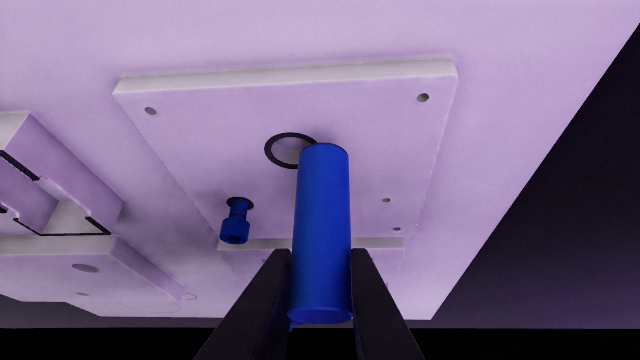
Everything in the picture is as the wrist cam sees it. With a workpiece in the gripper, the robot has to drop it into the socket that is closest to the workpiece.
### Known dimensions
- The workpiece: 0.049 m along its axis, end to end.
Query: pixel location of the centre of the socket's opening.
(293, 152)

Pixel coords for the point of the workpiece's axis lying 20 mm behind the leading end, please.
(322, 211)

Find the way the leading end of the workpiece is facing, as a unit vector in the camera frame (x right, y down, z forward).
[0.02, -0.82, 0.57]

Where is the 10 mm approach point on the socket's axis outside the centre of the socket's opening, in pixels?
(291, 173)

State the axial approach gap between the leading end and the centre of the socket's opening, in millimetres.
14.8

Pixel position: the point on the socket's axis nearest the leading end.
(290, 183)

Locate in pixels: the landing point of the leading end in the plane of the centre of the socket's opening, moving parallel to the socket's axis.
(324, 124)

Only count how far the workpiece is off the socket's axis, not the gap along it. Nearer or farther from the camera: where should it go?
farther

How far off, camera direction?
16.4 mm too close to the camera.
